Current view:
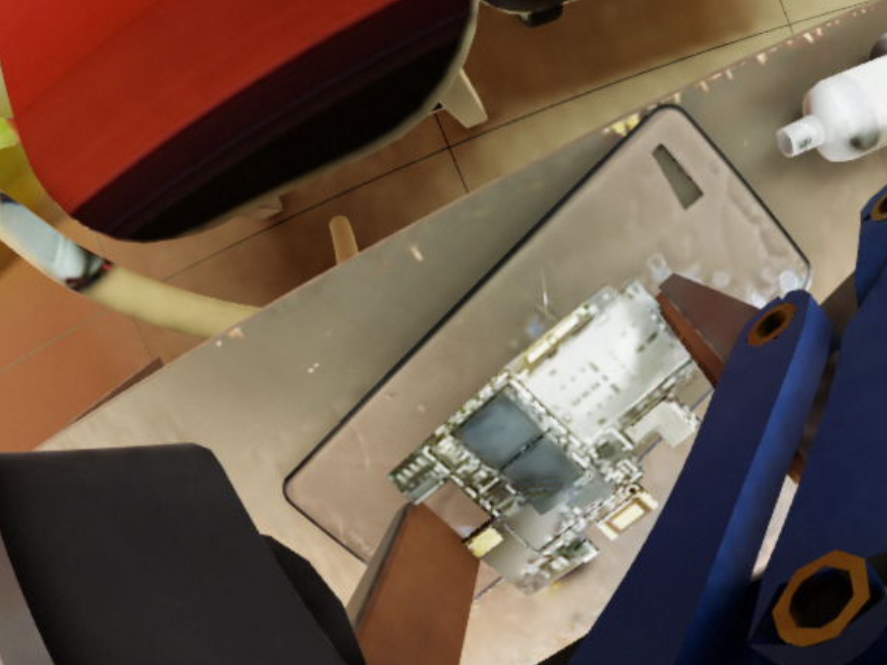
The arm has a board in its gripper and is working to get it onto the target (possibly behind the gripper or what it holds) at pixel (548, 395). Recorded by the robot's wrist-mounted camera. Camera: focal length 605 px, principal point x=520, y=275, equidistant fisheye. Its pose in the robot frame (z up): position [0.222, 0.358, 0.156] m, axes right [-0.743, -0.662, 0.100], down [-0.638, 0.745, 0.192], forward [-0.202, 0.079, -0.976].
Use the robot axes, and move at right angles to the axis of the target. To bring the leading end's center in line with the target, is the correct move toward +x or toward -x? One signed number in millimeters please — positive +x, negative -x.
-3.2
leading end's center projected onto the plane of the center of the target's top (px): x=544, y=384
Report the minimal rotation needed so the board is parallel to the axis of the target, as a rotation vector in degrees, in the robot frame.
[5, -4, 0]
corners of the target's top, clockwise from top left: x=670, y=89, x=822, y=277, x=448, y=622, x=269, y=494
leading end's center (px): x=570, y=453
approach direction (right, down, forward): [-0.10, -0.19, 0.98]
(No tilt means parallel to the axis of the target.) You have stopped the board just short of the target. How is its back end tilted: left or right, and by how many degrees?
Left, 6.3°
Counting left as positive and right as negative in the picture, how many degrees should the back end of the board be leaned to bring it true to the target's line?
-6.3°
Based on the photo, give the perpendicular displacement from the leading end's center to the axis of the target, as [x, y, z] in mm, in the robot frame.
[-3.2, 1.9, 0.0]
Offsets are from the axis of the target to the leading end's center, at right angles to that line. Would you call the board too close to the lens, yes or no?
Yes
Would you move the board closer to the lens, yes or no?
No
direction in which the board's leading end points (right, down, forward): [0.01, -0.22, 0.98]
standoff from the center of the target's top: 40.9 mm
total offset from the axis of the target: 3.7 mm
